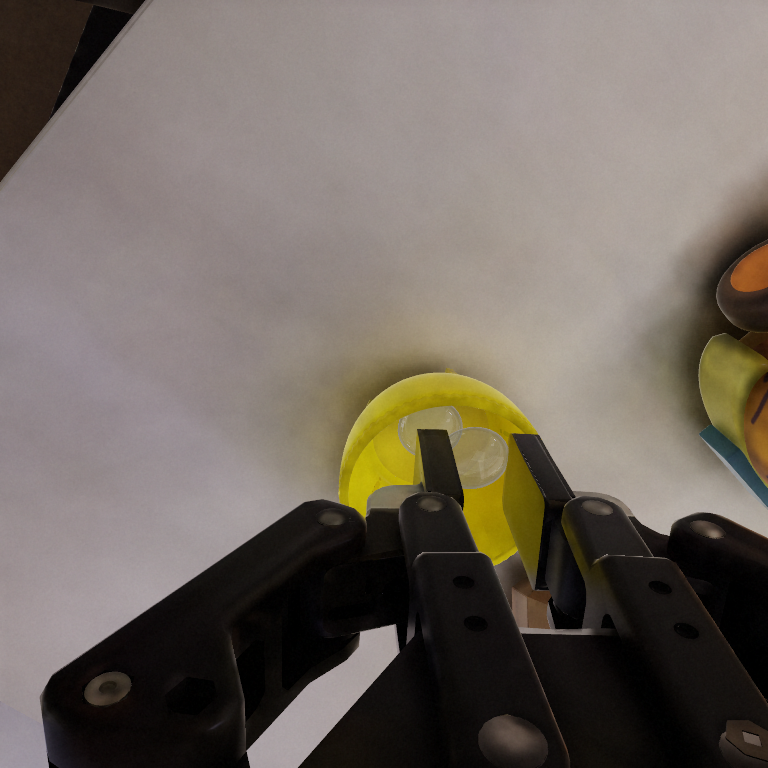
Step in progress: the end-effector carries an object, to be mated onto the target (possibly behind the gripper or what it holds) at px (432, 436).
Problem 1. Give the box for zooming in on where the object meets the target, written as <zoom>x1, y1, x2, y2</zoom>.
<zoom>370, 350, 560, 540</zoom>
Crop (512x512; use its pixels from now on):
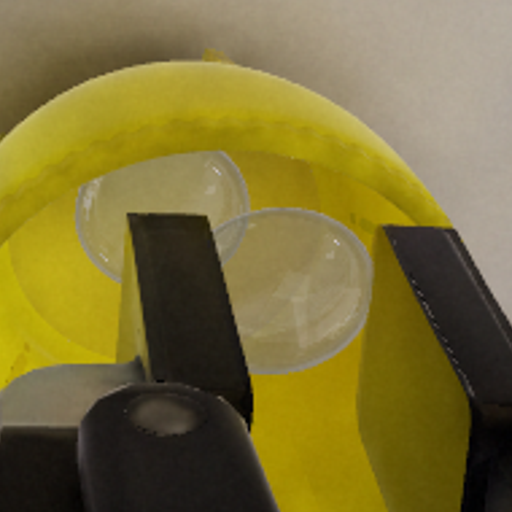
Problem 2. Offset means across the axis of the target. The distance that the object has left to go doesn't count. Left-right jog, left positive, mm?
8.9 mm
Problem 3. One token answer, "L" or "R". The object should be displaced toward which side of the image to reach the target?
L
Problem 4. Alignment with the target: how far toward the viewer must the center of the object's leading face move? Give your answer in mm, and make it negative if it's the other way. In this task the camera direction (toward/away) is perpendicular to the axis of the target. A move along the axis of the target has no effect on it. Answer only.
-7.6
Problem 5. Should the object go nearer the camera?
No
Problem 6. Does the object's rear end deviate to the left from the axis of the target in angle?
yes
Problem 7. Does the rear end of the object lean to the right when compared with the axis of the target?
no
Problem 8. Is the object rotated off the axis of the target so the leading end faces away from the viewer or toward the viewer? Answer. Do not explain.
toward
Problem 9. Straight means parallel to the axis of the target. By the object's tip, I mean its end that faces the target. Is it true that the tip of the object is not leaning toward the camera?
No
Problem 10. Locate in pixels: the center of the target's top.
[168, 233]
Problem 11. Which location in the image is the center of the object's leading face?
[271, 272]
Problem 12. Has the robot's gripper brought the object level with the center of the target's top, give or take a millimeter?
no
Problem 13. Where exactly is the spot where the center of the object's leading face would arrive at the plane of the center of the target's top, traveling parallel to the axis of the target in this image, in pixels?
[227, 150]
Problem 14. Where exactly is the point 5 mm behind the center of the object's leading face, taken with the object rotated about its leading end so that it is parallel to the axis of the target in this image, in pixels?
[281, 299]
